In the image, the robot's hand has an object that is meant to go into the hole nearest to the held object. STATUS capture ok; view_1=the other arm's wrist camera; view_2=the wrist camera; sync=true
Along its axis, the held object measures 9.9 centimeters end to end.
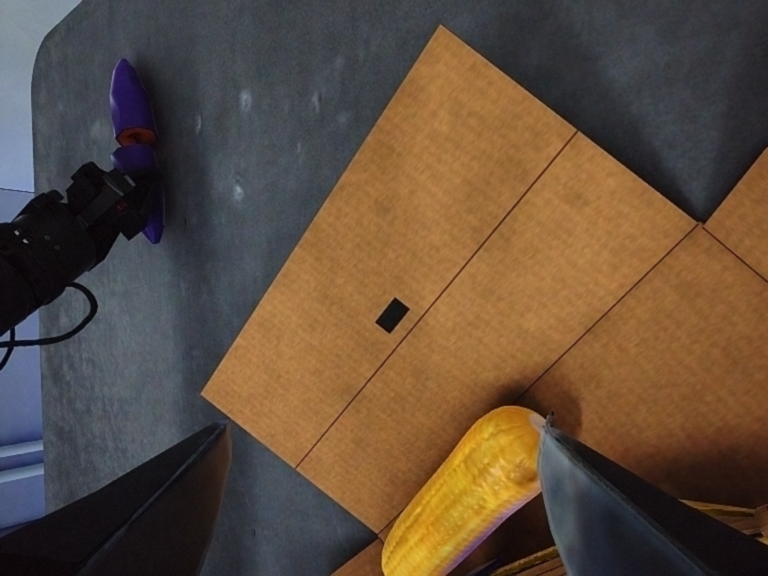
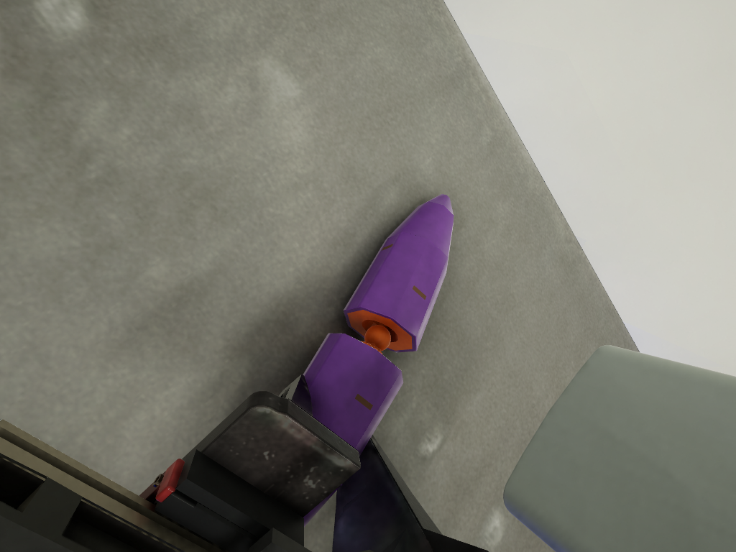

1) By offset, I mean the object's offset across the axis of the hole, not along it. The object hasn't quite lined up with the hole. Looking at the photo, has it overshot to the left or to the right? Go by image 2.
It has overshot to the right.
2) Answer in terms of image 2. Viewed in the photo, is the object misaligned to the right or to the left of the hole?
Right
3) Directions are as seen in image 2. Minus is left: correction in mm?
-1.0 mm
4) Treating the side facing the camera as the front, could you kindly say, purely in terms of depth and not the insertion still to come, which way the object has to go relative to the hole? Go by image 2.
Toward the back
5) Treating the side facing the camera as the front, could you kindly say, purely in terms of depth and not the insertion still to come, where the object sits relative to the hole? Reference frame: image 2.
In front of it
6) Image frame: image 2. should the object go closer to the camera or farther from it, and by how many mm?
farther from the camera, 6.9 mm
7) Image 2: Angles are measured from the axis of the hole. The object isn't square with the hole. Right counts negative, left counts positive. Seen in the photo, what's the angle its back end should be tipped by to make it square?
-5°
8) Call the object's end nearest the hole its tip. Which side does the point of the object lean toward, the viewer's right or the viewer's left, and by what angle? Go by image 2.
The viewer's right, 5°
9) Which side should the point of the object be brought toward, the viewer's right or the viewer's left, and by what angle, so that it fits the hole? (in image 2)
The viewer's left, 5°
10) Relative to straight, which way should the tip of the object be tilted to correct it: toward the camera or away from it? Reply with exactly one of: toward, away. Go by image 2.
away
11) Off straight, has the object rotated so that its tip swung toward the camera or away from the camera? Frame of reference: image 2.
Toward the camera
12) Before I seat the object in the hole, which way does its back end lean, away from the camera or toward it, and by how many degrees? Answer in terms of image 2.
Away from the camera, by 4 degrees.
